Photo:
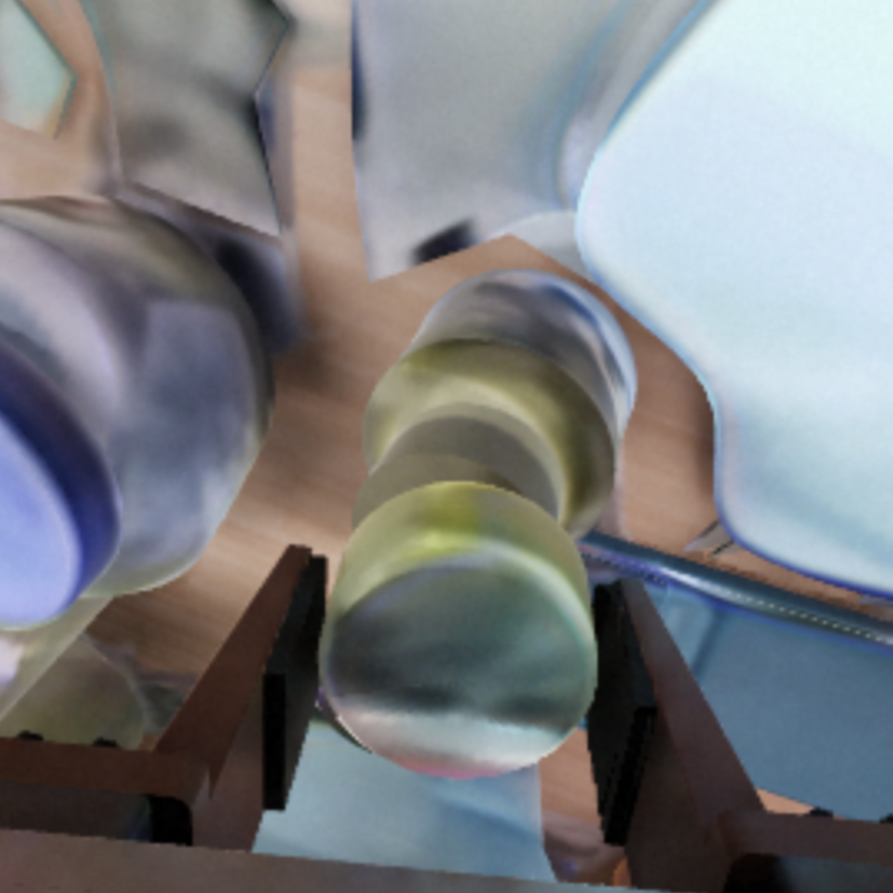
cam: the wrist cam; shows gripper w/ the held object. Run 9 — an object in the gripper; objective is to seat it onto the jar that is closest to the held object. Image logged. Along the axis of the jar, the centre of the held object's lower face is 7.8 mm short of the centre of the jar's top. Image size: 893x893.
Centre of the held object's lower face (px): (461, 600)
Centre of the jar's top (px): (447, 541)
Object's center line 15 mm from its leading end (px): (459, 650)
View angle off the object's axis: 34 degrees
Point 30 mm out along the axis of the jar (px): (399, 648)
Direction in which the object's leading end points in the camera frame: [0.05, -0.49, 0.87]
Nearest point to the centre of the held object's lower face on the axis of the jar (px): (436, 566)
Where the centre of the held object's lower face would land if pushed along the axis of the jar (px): (471, 574)
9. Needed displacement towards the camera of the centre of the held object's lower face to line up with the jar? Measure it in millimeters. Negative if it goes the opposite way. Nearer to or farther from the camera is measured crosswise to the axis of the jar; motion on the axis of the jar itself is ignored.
5.2
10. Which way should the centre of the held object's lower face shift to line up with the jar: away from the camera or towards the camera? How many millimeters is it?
5.2 mm towards
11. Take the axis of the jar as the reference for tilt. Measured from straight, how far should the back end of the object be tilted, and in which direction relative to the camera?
10°, away from the camera
